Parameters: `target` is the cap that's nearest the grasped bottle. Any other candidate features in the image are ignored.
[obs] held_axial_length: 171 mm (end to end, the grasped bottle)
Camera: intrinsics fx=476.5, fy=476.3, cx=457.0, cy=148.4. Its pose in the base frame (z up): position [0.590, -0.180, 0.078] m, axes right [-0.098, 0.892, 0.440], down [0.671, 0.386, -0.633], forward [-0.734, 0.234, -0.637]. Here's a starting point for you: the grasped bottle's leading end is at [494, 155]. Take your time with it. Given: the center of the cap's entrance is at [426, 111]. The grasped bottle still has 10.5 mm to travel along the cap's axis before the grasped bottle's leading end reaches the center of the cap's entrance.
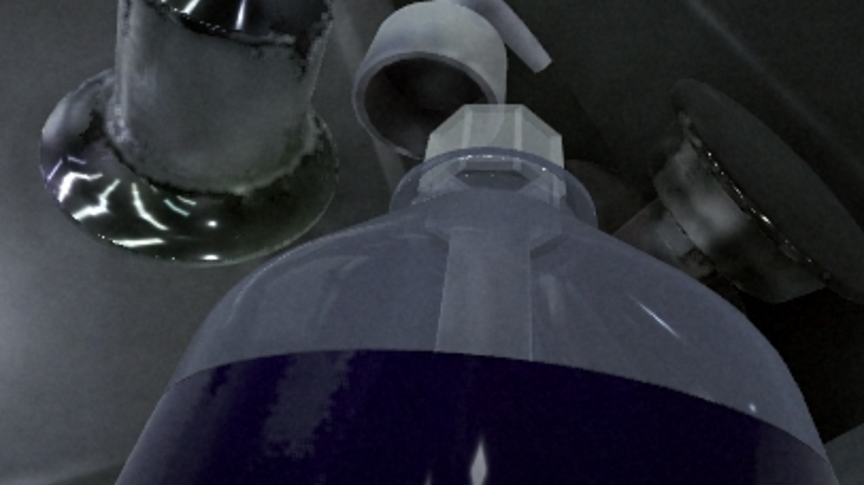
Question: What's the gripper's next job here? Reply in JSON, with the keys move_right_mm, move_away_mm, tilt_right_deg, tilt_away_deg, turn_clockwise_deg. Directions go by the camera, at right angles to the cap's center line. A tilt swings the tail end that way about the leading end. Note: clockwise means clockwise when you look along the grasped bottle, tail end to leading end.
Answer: {"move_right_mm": -10.9, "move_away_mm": 3.5, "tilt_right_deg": -1, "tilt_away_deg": 3, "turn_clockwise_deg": 0}

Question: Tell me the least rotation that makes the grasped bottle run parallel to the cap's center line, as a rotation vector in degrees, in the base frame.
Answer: [0, 3, 0]

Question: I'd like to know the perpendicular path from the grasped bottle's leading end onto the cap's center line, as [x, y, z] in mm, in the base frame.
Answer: [-0.3, -9.2, -6.9]

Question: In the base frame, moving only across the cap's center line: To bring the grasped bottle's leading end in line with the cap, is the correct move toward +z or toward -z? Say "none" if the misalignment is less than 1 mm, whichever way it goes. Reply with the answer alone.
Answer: -z

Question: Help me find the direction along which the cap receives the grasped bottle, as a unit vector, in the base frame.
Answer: [-1.00, 0.00, 0.05]

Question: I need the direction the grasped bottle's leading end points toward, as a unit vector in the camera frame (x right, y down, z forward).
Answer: [0.10, -0.67, 0.74]

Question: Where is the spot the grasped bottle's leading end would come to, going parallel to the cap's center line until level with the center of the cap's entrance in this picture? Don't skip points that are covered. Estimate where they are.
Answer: [499, 106]

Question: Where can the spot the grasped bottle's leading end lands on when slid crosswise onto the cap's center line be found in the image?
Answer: [414, 158]

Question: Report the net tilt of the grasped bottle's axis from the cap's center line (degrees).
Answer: 3
